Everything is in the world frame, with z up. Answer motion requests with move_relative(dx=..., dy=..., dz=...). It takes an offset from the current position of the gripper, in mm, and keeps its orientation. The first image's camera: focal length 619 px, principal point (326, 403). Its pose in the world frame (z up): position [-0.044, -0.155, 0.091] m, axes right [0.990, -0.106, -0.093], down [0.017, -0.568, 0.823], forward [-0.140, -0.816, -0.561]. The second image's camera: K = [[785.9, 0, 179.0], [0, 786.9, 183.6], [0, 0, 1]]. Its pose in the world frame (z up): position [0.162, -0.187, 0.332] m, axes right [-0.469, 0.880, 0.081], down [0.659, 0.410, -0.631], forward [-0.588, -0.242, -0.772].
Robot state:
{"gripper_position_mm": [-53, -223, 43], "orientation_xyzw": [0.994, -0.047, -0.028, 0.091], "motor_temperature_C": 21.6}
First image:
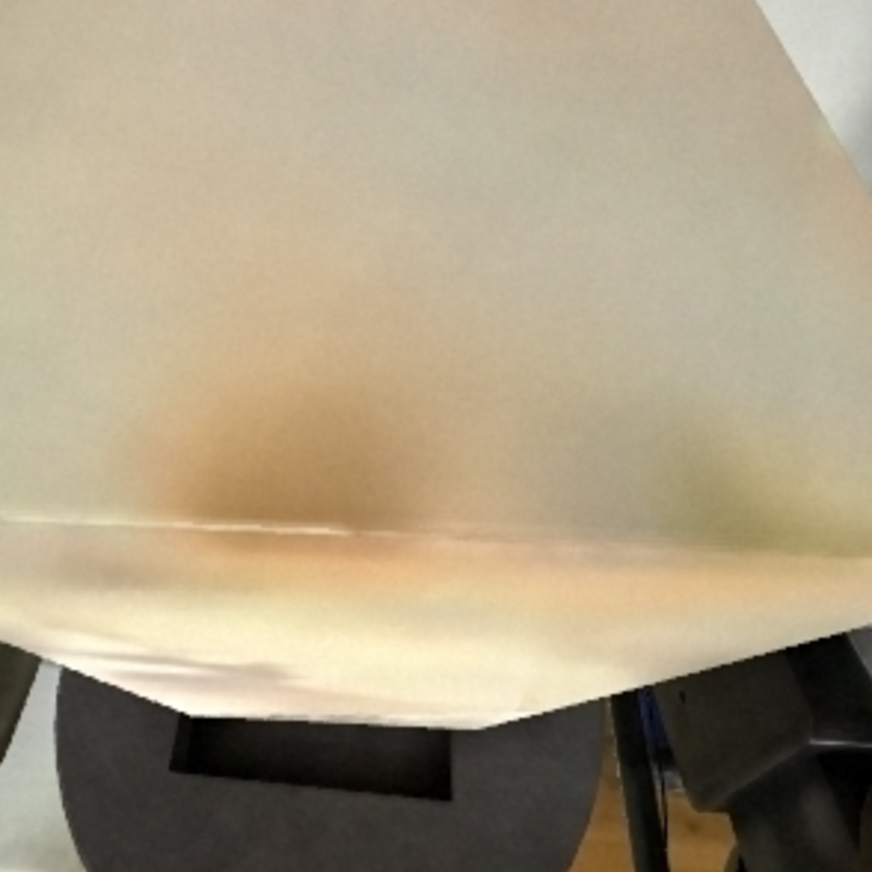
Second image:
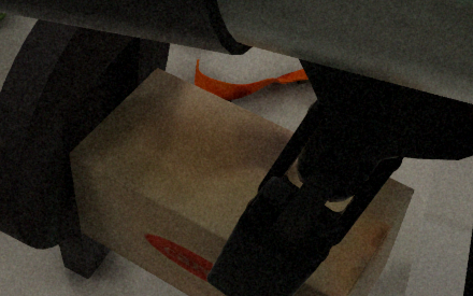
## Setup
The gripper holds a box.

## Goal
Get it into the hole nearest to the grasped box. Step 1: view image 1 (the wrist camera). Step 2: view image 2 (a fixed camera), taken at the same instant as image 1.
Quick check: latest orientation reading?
[0.994, -0.047, -0.028, 0.091]
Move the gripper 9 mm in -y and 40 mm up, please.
move_relative(dx=0, dy=-9, dz=40)
